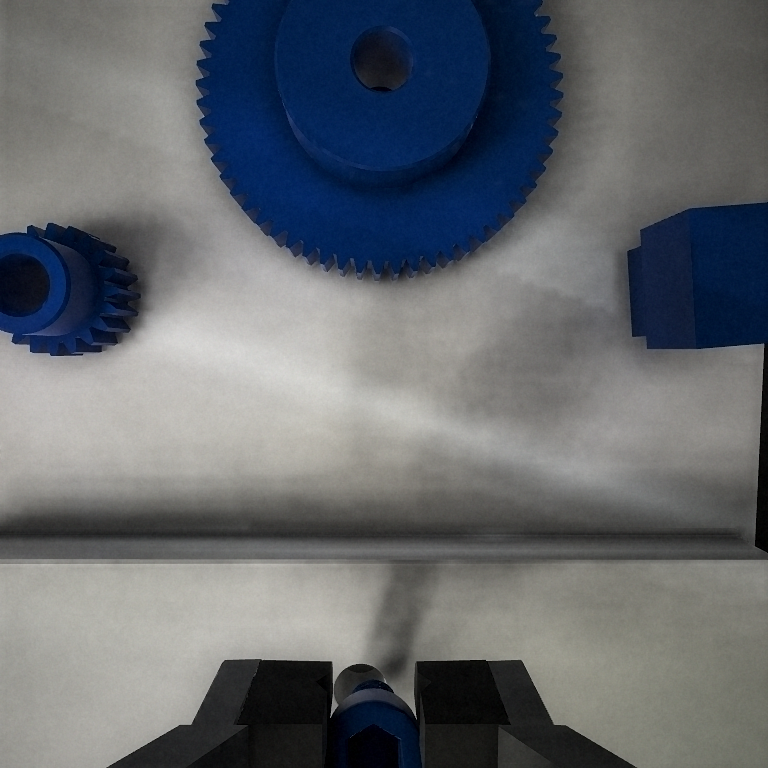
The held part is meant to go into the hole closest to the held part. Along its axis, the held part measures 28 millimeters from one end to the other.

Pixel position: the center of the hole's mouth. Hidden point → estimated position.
[360, 689]
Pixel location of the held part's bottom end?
[372, 705]
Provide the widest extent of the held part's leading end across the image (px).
54 px
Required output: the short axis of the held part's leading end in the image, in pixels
49 px
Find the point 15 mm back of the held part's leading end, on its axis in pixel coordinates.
[373, 729]
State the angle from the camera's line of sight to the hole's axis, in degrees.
30°
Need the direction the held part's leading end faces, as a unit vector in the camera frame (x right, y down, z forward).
[-0.02, 0.28, 0.96]
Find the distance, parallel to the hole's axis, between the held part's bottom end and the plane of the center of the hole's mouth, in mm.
4.6 mm
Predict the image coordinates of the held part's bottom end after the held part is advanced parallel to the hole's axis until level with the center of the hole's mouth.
[372, 690]
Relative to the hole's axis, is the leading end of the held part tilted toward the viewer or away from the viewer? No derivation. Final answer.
away
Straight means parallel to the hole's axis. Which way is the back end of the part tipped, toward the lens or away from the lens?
Toward the lens
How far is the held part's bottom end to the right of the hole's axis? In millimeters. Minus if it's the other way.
2.1
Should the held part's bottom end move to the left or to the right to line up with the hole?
left
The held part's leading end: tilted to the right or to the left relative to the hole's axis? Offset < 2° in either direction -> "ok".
ok
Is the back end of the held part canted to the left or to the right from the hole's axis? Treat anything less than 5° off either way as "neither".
neither
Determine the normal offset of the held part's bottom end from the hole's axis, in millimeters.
2.1 mm
